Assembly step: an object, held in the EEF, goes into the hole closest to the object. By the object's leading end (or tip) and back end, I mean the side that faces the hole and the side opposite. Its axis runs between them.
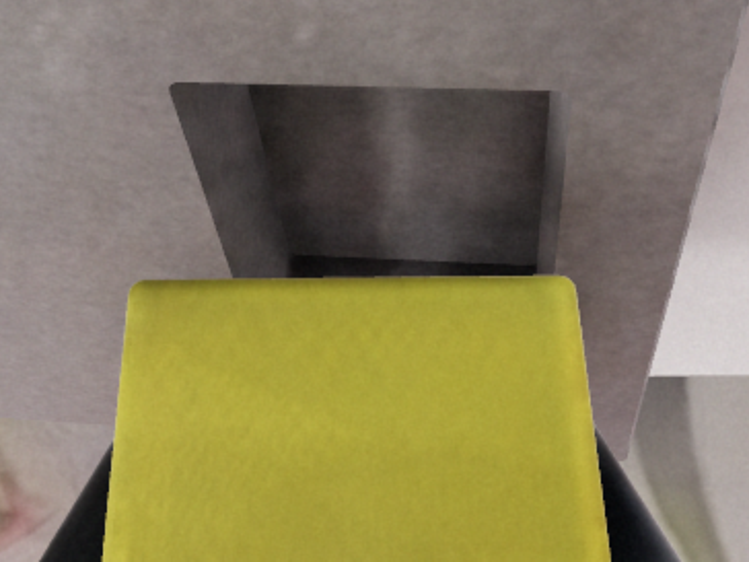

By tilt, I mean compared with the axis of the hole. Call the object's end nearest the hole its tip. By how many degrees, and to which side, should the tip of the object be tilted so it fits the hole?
6.1° to the right
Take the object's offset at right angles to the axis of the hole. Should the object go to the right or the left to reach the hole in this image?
The right
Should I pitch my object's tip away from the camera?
Yes.
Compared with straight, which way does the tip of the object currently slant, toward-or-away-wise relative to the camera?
Toward the camera
